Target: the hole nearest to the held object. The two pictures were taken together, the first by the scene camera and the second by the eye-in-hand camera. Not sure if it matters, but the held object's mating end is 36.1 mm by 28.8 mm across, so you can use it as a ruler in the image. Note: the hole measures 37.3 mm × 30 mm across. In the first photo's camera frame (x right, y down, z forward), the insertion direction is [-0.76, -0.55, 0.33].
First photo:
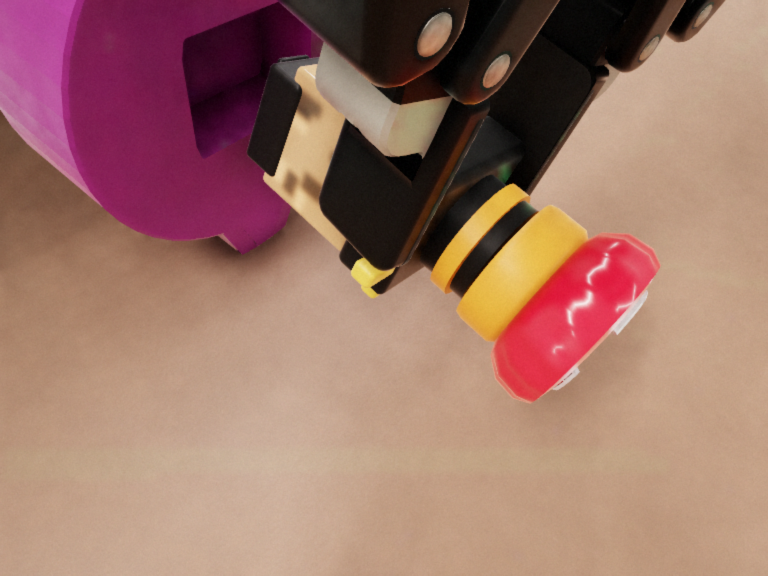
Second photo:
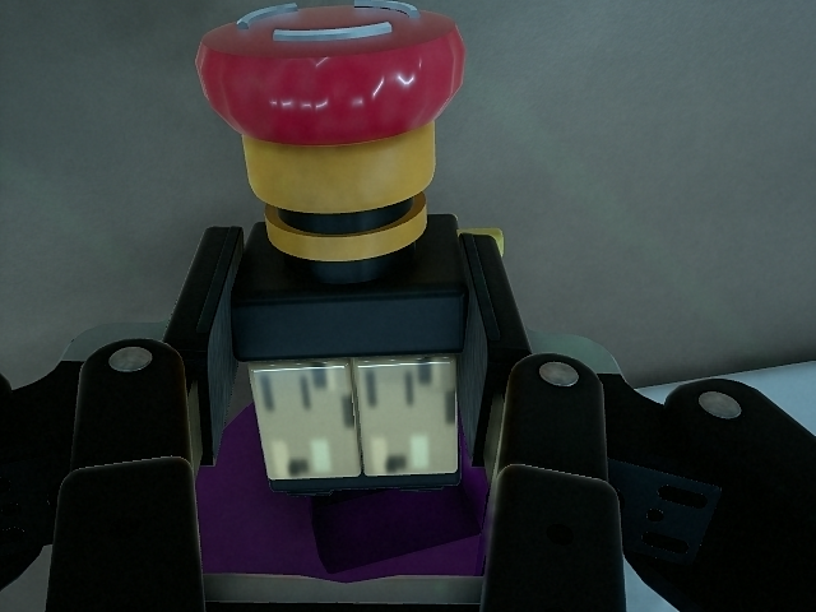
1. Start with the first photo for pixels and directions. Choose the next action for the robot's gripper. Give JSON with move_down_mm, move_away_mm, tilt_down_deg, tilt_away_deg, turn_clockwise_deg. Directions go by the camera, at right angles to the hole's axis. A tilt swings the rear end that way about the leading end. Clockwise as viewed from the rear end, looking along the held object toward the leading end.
{"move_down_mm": 2.8, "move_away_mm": -4.3, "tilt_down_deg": -8, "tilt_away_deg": -4, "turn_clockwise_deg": -15}
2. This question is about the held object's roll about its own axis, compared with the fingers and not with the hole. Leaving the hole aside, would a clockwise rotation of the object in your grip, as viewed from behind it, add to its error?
Yes
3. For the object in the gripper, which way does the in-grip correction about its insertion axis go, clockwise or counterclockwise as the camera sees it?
counterclockwise
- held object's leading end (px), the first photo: (309, 95)
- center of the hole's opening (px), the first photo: (254, 76)
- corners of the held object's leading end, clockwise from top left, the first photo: (266, 57), (373, 43), (341, 123), (240, 151)
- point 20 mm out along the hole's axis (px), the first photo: (317, 115)
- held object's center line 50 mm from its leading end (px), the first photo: (471, 232)
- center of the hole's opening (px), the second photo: (396, 492)
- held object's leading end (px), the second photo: (368, 454)
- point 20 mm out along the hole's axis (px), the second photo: (391, 428)
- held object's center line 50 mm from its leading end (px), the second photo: (347, 227)
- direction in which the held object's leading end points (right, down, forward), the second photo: [0.04, 0.86, 0.51]
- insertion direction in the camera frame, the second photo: [0.04, 0.78, 0.63]
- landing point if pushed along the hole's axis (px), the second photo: (372, 494)
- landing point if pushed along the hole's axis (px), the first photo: (271, 71)
